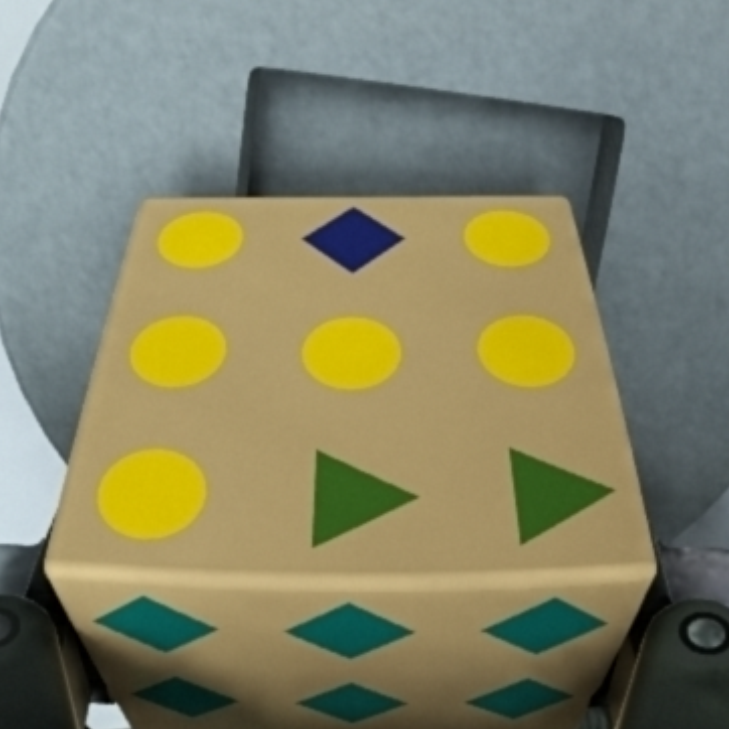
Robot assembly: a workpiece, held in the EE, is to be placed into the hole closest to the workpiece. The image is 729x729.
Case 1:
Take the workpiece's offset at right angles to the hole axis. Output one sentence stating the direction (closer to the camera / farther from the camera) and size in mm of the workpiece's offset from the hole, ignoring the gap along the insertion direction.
The workpiece is 6 mm farther from the camera.
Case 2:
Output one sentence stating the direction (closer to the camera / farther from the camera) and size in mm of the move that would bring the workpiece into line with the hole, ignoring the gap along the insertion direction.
Move it 6 mm closer to the camera.
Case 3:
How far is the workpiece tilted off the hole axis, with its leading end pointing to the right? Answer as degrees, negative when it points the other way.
-1
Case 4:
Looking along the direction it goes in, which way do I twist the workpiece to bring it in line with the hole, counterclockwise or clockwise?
Twist it 8° clockwise.
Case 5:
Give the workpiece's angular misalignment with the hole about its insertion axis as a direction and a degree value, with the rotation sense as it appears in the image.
anticlockwise 8 deg
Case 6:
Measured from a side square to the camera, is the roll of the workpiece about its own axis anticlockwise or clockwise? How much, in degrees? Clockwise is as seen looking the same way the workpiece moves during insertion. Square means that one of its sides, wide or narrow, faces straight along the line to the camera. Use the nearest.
Anticlockwise, 1°
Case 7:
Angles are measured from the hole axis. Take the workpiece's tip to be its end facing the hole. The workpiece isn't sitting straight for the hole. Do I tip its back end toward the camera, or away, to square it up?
Toward
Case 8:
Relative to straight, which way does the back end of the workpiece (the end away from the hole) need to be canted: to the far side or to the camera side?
Camera side
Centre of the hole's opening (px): x=414, y=273
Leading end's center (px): x=356, y=342
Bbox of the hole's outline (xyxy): [215, 65, 627, 455]
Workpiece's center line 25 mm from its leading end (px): x=354, y=476
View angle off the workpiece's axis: 46°
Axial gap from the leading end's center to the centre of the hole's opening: 14 mm
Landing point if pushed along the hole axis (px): x=358, y=311
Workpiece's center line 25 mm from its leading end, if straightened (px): x=350, y=416
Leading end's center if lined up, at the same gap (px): x=416, y=302
